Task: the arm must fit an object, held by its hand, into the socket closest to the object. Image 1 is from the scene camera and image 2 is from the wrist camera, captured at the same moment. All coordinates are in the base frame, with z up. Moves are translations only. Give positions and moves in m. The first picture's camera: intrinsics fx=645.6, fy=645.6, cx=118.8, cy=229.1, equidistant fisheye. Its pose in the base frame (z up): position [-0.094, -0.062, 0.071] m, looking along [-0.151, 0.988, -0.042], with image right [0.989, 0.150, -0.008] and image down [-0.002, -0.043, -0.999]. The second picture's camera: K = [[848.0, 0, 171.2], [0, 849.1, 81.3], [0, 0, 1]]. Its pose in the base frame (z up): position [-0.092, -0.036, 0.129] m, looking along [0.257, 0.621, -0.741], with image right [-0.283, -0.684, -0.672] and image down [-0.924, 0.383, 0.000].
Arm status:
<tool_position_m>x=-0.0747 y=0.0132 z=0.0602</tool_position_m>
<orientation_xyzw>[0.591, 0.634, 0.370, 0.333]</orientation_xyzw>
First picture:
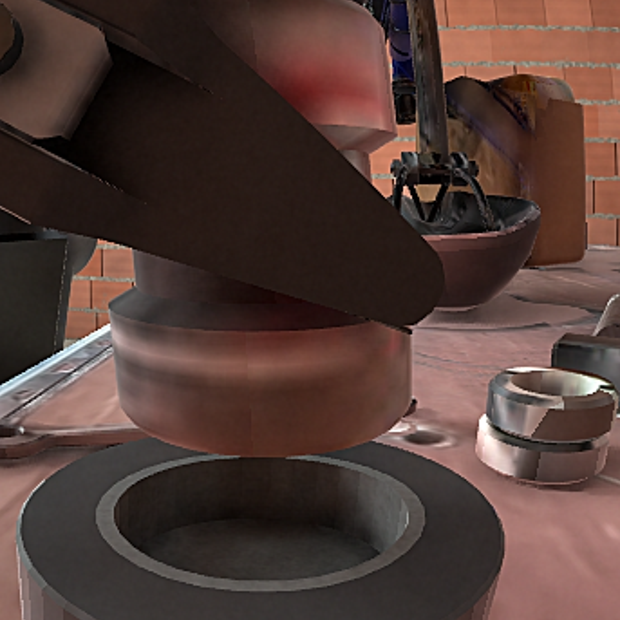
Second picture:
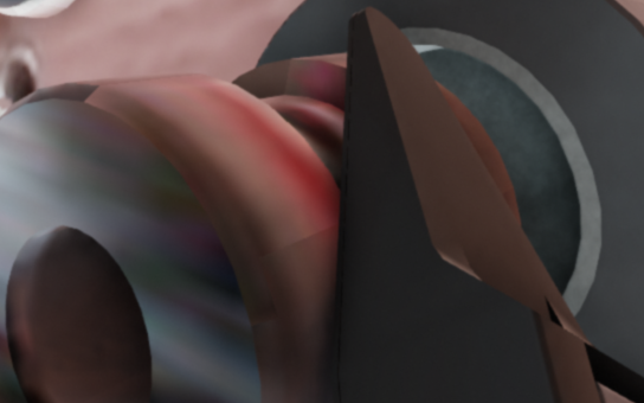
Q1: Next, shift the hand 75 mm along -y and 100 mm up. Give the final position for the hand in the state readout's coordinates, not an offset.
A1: x=-0.0747 y=-0.0618 z=0.1602
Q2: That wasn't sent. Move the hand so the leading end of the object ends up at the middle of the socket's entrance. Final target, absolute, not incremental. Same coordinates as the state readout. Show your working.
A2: Now at x=-0.0747 y=0.0132 z=0.0602
Move by x=0.0003 y=-0.0003 z=-0.0136
x: -0.0747 + 0.0003 = -0.0744
y: 0.0132 - 0.0003 = 0.0129
z: 0.0602 - 0.0136 = 0.0466
Answer: x=-0.0744 y=0.0129 z=0.0466
